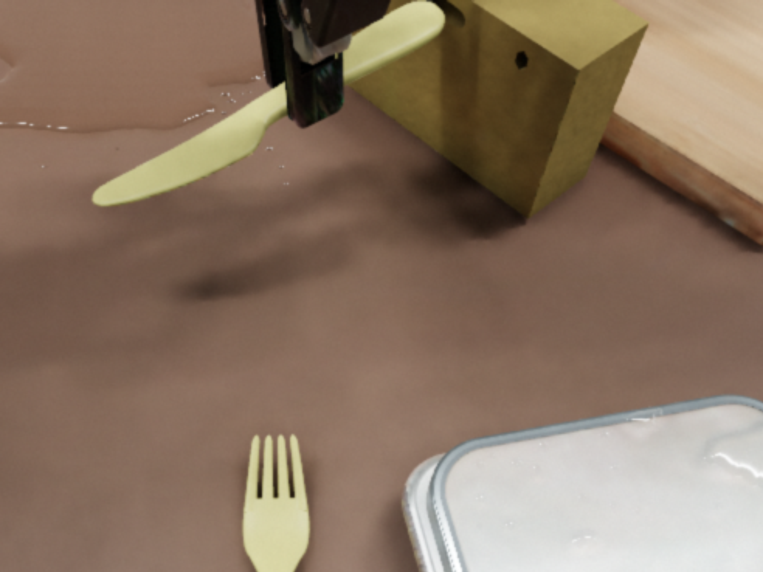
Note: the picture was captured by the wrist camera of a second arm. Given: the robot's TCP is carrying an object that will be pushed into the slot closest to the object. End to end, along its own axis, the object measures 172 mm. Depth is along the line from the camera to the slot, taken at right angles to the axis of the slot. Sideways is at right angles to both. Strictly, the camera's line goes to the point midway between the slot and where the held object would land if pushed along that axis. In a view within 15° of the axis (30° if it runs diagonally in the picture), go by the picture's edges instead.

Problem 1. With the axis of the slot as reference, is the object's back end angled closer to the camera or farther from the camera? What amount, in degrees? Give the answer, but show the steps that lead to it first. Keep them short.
If it were straight, the object would be seen about 46° from end-on
It's seen about 57° from end-on
Its back end leans 57 - 46 = 11° farther from the camera, so its leading end points closer to the camera
Answer: 11 degrees farther
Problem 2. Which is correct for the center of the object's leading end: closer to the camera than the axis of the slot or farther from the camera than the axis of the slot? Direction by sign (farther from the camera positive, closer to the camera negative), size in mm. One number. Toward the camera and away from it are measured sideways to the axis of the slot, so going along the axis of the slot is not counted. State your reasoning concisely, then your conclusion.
Leading end at (439, 10), slot at (445, 10)
Gap along the axis ≈ 4.5 mm
Pushed straight in, it lands at (447, 5)
Its miss has a component of 3.0 px closer to the camera
Scale that way ≈ 1.81 px/mm
Offset = 3.0 / 1.81 = 1.7 mm
Answer: -1.7
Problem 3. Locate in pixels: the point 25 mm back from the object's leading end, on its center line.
(392, 37)
